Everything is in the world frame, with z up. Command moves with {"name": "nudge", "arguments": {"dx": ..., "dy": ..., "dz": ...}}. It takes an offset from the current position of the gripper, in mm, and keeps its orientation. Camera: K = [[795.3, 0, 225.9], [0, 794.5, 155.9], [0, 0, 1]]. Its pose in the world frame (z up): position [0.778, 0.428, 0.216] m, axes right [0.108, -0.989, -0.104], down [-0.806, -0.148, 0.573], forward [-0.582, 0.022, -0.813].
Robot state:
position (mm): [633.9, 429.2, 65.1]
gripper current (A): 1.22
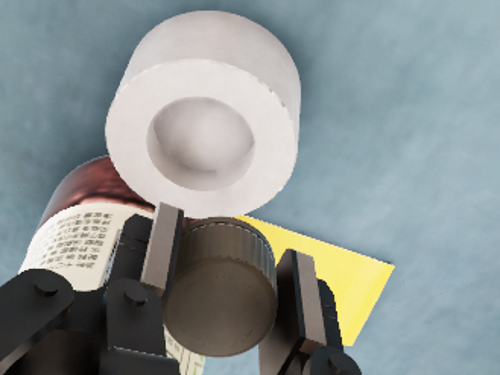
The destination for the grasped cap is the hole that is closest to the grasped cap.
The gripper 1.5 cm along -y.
{"name": "nudge", "arguments": {"dx": 0.0, "dy": -15.0, "dz": 0.0}}
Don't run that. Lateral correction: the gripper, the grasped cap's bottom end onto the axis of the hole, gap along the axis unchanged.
{"name": "nudge", "arguments": {"dx": 16.0, "dy": 10.8, "dz": 0.0}}
